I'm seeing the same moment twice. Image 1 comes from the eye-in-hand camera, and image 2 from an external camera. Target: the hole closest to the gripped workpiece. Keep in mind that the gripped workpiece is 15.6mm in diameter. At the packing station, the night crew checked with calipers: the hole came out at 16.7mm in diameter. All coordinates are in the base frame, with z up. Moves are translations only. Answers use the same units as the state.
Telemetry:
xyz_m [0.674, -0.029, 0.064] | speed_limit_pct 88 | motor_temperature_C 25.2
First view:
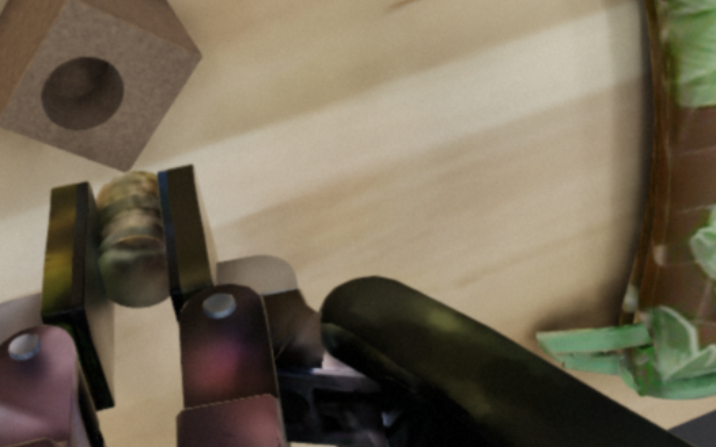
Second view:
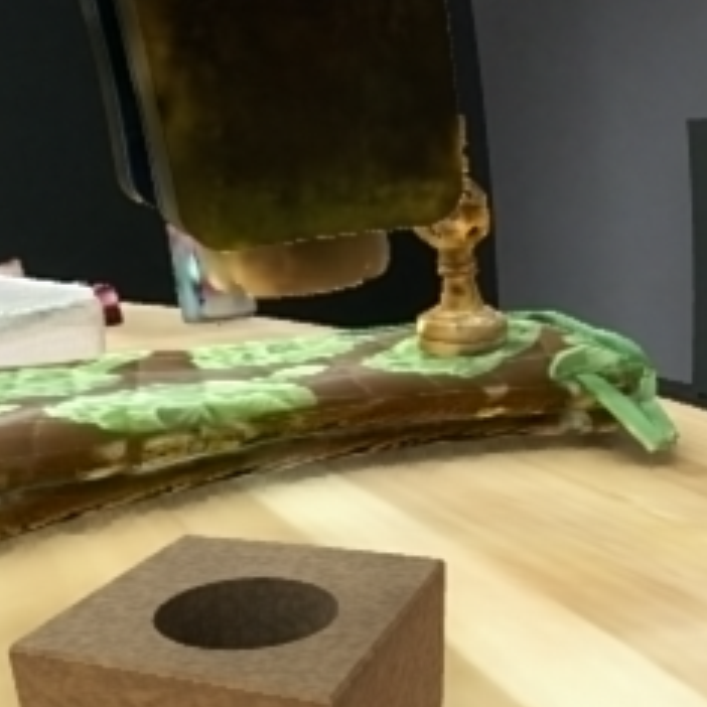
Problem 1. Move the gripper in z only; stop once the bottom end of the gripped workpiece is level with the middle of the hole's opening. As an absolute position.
[0.674, -0.029, 0.036]
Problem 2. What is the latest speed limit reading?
88%
